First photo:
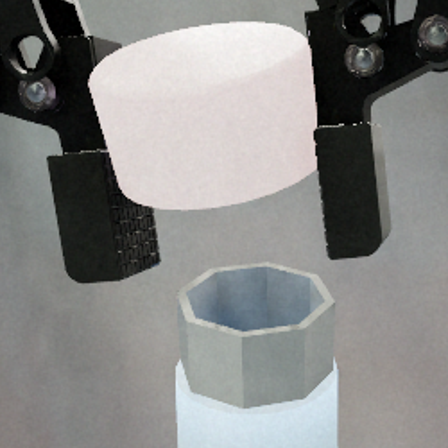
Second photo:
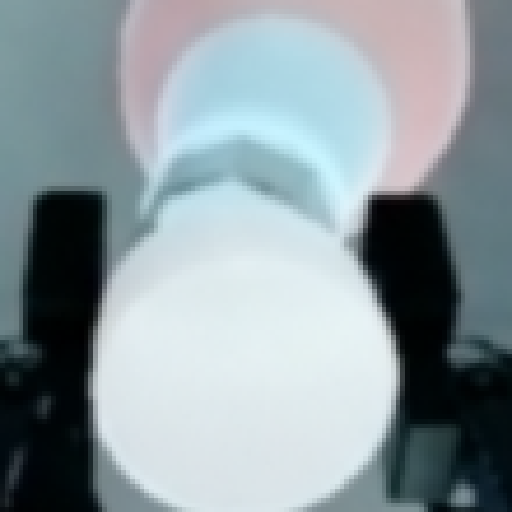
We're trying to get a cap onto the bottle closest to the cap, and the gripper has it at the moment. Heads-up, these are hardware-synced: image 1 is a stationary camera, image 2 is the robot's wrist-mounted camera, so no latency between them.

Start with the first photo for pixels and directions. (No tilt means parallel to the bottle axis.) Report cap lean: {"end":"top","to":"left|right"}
{"end":"top","to":"left"}

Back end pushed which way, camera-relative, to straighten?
Away from the camera.

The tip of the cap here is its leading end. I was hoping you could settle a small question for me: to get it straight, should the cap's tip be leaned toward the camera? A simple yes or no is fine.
Yes

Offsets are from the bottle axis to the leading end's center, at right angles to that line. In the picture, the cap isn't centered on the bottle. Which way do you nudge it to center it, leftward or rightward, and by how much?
Rightward, 4.0 mm

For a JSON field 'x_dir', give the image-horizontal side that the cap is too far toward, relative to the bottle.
left

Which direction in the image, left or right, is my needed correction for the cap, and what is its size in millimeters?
Right, 4.0 mm
